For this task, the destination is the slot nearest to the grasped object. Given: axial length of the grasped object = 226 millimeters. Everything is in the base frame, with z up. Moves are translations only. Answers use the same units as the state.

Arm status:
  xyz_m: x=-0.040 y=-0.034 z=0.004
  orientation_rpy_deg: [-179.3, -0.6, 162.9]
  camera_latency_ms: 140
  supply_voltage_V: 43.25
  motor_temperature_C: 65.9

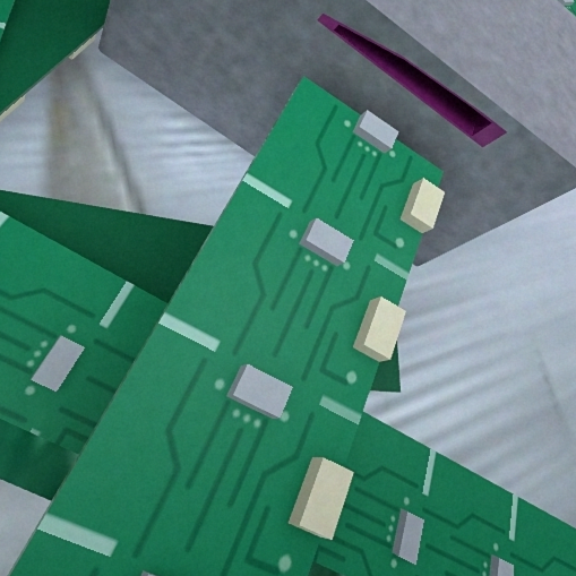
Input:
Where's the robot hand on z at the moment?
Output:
0.004
